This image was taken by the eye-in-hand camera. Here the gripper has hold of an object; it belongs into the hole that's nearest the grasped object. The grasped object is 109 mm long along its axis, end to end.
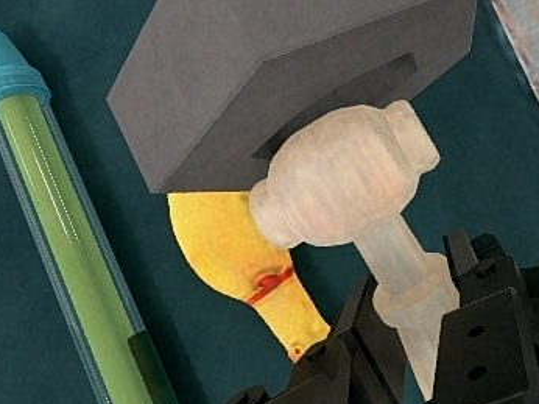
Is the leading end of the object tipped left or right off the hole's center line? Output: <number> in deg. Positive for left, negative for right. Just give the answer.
+1
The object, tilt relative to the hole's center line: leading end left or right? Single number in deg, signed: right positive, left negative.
-1
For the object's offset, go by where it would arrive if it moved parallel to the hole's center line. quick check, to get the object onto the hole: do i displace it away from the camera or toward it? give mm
away from the camera, 13 mm
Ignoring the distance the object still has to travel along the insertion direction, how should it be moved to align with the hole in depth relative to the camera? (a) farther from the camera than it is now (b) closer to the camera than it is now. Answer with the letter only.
a
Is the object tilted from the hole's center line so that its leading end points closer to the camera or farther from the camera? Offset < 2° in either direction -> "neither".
Closer
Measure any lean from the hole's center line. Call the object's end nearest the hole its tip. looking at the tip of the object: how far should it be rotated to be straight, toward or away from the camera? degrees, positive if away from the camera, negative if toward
+21°
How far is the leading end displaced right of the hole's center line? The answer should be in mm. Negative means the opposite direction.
-8
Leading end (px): (311, 123)
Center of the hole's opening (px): (338, 111)
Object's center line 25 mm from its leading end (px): (362, 205)
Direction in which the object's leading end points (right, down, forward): [-0.51, -0.84, -0.17]
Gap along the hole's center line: 3 mm
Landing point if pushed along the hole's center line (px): (306, 113)
